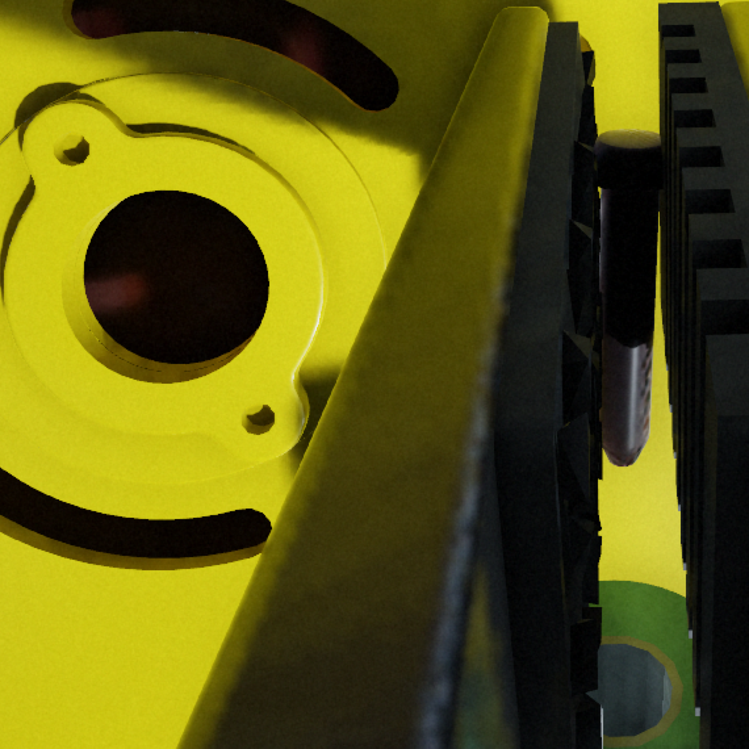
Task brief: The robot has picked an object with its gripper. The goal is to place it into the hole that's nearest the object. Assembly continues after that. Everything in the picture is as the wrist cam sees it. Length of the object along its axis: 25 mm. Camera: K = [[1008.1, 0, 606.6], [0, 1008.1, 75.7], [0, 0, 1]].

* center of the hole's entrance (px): [618, 687]
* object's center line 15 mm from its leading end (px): [628, 267]
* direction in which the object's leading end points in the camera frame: [-0.03, 0.98, 0.20]
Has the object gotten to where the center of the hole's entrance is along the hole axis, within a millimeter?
no
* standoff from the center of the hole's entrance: 14.2 mm
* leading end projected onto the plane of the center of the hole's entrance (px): [617, 612]
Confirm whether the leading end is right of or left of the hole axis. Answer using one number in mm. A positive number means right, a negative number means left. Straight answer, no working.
-0.3
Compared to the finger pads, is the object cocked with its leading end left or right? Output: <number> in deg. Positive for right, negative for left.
-3.0
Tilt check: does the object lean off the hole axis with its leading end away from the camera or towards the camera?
towards
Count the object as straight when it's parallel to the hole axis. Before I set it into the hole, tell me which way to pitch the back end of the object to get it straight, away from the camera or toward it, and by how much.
Toward the camera by 5.8°
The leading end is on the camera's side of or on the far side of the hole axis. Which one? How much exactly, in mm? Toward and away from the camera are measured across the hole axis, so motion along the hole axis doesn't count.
6.7 mm to the far side
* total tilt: 5.8°
